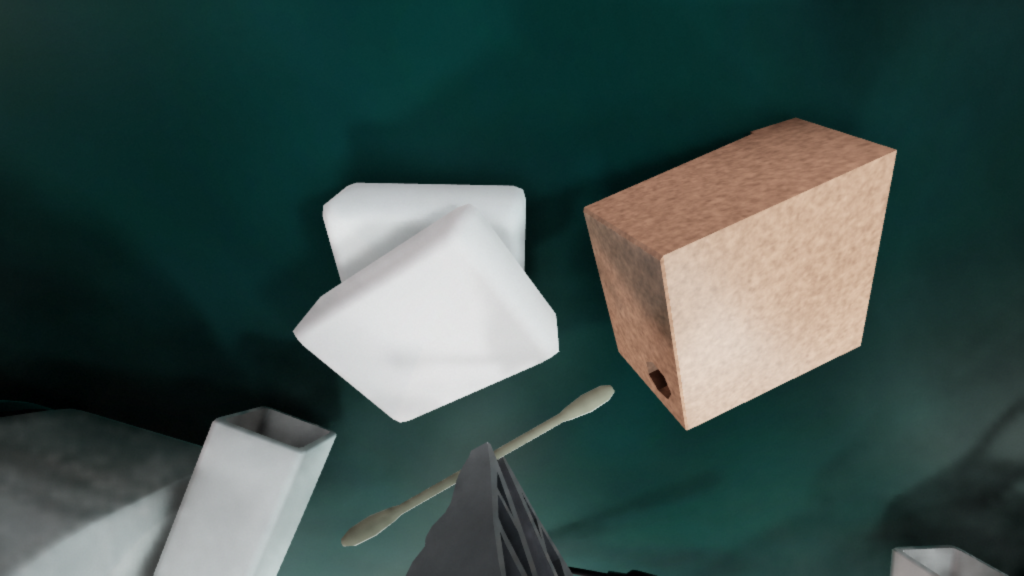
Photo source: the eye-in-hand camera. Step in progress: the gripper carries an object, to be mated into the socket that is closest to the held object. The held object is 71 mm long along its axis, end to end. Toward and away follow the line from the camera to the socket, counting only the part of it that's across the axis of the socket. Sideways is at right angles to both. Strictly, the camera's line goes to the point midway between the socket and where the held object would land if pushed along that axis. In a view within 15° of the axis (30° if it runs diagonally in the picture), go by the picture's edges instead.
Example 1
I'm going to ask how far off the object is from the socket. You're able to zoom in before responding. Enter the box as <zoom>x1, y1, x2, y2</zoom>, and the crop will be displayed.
<zoom>480, 260, 730, 510</zoom>
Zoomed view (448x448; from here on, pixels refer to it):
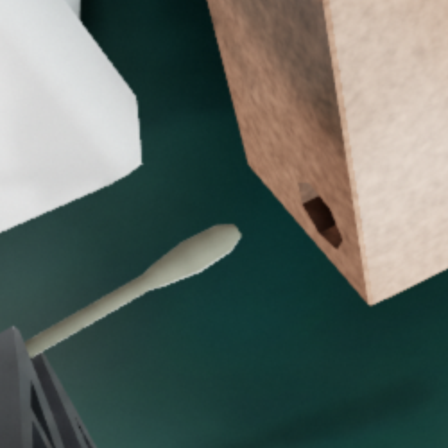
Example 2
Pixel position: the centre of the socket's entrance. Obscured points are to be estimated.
(319, 214)
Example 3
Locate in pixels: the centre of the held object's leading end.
(237, 230)
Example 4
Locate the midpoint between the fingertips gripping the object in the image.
(13, 344)
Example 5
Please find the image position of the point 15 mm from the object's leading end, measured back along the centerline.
(140, 285)
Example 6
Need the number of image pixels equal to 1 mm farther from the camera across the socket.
2.2
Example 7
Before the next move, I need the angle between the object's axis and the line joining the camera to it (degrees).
80
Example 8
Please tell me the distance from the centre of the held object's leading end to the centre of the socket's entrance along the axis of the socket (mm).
11.7
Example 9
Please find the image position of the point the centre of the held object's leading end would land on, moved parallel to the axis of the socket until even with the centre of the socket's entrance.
(313, 193)
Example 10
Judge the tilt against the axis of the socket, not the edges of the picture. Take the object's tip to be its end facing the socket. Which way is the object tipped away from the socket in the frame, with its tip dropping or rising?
rising
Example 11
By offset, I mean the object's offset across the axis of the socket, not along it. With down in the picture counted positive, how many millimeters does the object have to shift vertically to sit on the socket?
2.7 mm
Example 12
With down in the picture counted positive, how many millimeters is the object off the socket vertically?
-2.7 mm
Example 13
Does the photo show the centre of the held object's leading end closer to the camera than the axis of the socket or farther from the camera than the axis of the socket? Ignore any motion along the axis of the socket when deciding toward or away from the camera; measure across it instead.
Closer
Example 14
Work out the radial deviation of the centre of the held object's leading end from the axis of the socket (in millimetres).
3.7
